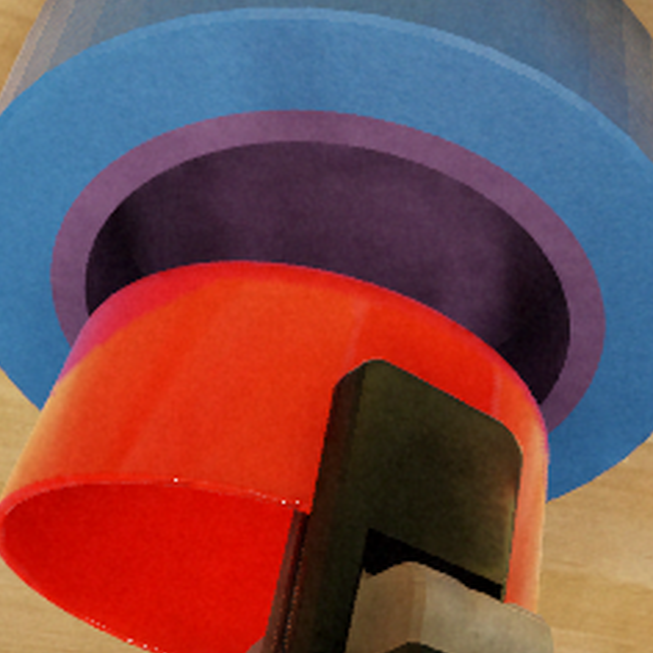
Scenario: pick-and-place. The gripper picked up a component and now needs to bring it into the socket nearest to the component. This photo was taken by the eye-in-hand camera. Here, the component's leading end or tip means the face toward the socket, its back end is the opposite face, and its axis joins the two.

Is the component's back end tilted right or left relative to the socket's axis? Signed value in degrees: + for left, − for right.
5.4
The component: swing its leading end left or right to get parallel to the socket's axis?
left
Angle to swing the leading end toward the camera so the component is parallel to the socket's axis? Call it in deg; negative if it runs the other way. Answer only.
-9.9
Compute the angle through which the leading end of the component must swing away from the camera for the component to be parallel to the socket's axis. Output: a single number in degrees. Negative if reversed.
9.9
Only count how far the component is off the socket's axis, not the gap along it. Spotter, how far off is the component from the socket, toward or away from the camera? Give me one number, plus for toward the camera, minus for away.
-3.0 mm
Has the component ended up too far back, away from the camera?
Yes
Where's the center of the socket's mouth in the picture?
(325,331)
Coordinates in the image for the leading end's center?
(318,386)
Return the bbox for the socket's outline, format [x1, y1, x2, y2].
[84, 141, 569, 473]
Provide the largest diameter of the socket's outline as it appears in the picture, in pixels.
488 px
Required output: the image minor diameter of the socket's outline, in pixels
326 px
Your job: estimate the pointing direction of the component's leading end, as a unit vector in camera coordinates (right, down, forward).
[0.20, -0.84, 0.50]
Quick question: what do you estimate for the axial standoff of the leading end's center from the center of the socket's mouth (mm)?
8.2 mm
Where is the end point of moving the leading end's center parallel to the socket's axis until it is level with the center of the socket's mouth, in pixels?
(325,345)
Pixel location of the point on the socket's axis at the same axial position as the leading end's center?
(319,373)
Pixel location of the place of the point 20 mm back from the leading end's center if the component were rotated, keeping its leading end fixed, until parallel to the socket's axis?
(301,499)
